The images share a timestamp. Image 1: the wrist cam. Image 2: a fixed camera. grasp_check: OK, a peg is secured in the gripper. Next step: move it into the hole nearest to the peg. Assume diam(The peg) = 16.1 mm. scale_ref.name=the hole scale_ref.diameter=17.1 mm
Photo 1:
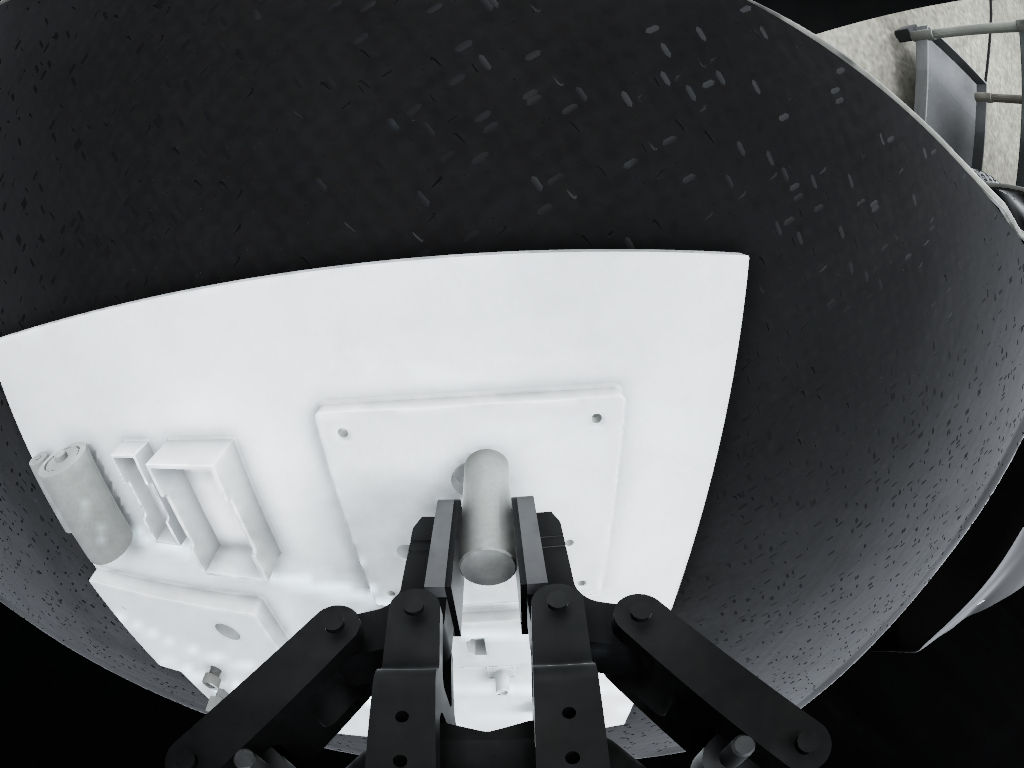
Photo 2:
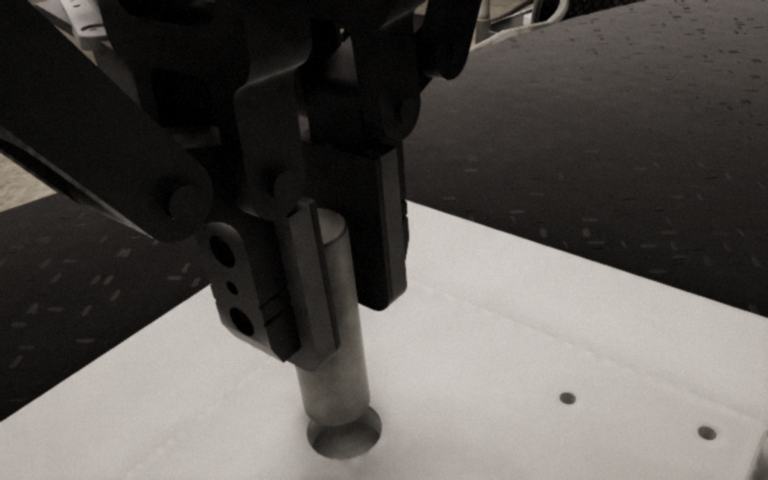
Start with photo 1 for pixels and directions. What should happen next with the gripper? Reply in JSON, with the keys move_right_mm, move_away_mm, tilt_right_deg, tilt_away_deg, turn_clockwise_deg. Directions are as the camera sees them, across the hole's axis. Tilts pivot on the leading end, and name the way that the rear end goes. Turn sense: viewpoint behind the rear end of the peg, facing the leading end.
{"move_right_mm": -4.6, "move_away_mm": 6.8, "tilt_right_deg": 1, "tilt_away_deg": 1, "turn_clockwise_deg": 0}
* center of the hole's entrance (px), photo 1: (474, 480)
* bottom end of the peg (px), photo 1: (486, 466)
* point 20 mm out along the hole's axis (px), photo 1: (474, 516)
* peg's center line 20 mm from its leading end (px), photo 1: (487, 501)
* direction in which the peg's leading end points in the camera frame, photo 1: [-0.05, -0.41, 0.91]
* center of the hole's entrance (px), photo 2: (344, 428)
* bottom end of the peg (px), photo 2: (337, 401)
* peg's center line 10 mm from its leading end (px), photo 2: (332, 371)
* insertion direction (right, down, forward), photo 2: [0.06, 0.83, 0.55]
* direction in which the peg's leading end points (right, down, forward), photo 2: [0.08, 0.83, 0.55]
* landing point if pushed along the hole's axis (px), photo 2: (337, 403)
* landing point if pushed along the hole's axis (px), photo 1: (486, 465)
